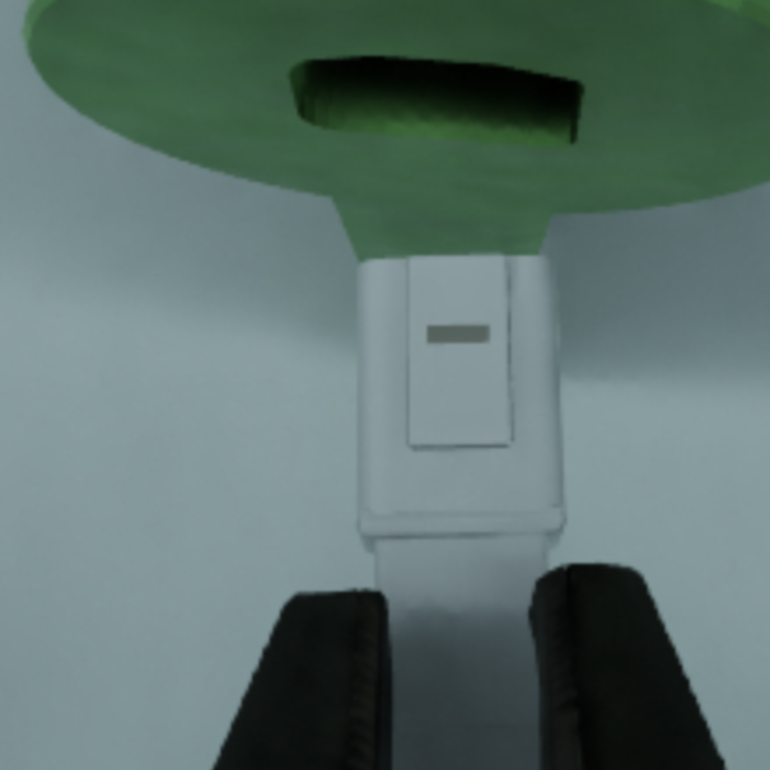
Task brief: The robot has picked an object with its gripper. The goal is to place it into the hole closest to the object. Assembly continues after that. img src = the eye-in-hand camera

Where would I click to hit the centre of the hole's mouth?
[436, 101]

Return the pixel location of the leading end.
[458, 268]

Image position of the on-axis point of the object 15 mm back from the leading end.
[450, 556]

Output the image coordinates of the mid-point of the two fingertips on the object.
[463, 655]

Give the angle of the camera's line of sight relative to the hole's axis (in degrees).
72

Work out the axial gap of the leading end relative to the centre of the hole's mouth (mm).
9

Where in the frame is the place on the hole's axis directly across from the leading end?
[421, 252]

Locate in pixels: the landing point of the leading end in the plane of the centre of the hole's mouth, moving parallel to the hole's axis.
[470, 120]

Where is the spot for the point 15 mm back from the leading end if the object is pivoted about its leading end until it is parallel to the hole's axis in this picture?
[433, 555]

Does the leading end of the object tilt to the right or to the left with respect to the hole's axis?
left

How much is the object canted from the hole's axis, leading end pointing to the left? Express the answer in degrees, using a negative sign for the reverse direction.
3

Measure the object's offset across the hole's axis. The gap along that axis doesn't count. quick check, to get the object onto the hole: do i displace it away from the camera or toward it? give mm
toward the camera, 3 mm
